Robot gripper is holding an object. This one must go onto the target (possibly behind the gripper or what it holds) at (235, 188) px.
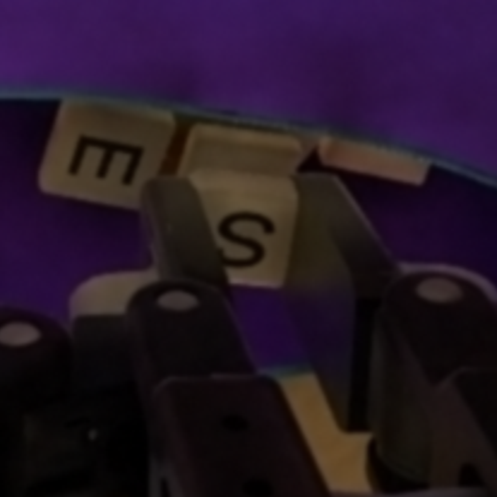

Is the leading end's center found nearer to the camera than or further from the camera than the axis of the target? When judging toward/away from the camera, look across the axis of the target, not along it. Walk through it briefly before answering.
Leading end at [237, 219], target at [235, 188]
Gap along the axis ≈ 19.1 mm
Pushed straight on, it lands at [219, 145]
Its miss has a component of 46.3 px nearer to the camera
Scale that way ≈ 4.71 px/mm
Offset = 46.3 / 4.71 = 9.8 mm
So: nearer

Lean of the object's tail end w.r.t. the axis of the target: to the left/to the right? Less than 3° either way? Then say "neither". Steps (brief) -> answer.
Leading end at [237, 219]
10 mm back along its center line: [248, 266]
If it were straight, that would be at [248, 263]
The difference has a component of 1.1 px to the left
At about 6.98 px/mm, that's 1.1 / 6.98 = 0.2 mm
Its tail end leans asin(0.2 / 10) = 1° that way, so its leading end points to the right
So: neither

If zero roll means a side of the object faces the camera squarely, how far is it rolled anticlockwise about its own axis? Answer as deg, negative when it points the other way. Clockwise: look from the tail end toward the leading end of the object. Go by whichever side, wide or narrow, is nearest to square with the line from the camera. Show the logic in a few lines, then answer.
Across its leading end, its midline runs from [177, 212] to [296, 225]
Square to the camera, that would run from [176, 231] to [299, 206]
So it's rolled about 25° clockwise
So: -25

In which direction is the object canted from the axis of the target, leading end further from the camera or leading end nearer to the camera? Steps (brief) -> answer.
If it were straight, the object would be seen about 41° from end-on
It's seen about 44° from end-on
Its tail end leans 44 - 41 = 3° further from the camera, so its leading end points nearer to the camera
So: nearer

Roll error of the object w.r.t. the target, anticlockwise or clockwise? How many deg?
0°

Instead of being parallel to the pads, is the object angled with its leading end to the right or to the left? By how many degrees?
0°

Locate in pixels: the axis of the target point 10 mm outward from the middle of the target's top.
[245, 226]
